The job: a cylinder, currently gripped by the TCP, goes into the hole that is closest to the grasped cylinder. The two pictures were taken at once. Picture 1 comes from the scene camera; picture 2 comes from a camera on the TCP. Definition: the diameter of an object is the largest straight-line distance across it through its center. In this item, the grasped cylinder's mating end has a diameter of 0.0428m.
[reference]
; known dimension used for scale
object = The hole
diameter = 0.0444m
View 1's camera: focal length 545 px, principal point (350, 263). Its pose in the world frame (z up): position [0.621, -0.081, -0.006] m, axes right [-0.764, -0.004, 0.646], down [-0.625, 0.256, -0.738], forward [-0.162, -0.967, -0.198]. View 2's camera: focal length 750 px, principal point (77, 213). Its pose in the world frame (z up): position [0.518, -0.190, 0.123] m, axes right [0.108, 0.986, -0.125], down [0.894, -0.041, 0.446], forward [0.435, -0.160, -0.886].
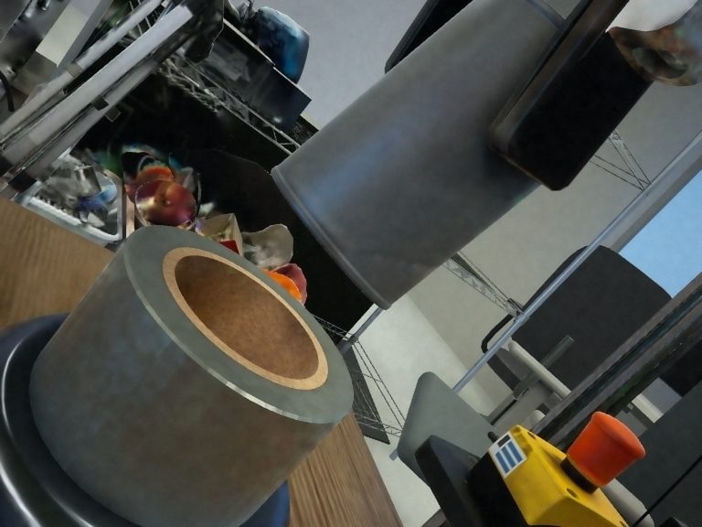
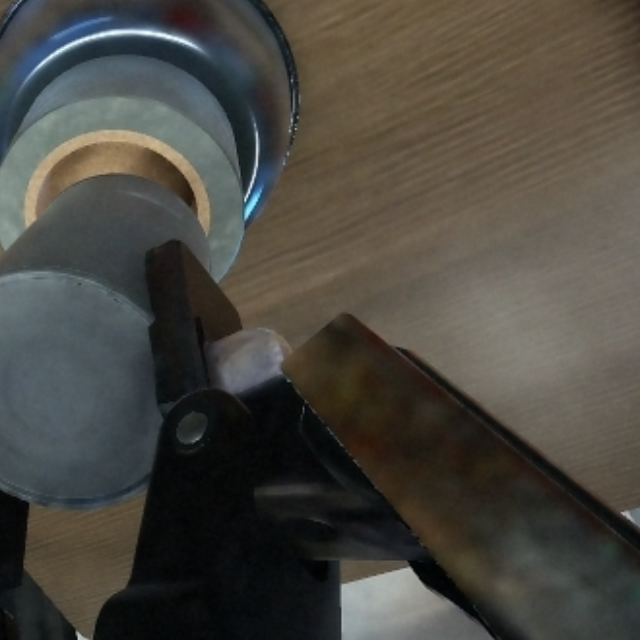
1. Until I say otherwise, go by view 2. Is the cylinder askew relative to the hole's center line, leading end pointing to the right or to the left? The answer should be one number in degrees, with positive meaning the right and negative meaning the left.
7

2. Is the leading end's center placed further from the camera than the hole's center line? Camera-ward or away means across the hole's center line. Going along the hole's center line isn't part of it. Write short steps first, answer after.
View 2: leading end at (119, 260), hole at (115, 217)
View 1: leading end at (329, 241), hole at (251, 314)
Let g be the gap along the axis, d the offset away from view 2's camera, and s the offset to the right in view 2
s ≈ 2.7 mm
In view 2 it looks 9.8 mm out along the axis: 0.46 g + 0.89 d - 0.01 s = 9.8
In view 1 it looks 24.9 mm out along the axis: 0.93 g + 0.05 d - 0.37 s = 24.9
Solving: g = 28.0 mm, d = -3.4 mm
Answer: no

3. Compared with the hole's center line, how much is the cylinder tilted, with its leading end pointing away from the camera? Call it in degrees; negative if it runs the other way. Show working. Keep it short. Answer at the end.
Leading end at (119, 260)
50 mm back along its center line: (72, 356)
If it were straight, that would be at (98, 401)
The difference has a component of 35.4 px nearer to the camera
At about 4.46 px/mm, that's 35.4 / 4.46 = 7.9 mm
Its back end leans asin(7.9 / 50) = 9° that way, so its leading end points further from the camera
Answer: 9
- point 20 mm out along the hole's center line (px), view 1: (300, 255)
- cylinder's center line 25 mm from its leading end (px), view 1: (410, 173)
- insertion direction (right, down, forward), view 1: [-0.65, 0.74, 0.20]
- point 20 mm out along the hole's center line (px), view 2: (109, 253)
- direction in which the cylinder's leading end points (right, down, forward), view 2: [0.22, -0.28, 0.93]
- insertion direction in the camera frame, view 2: [0.13, -0.45, 0.89]
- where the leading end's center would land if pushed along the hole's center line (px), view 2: (127, 208)
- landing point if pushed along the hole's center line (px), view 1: (257, 325)
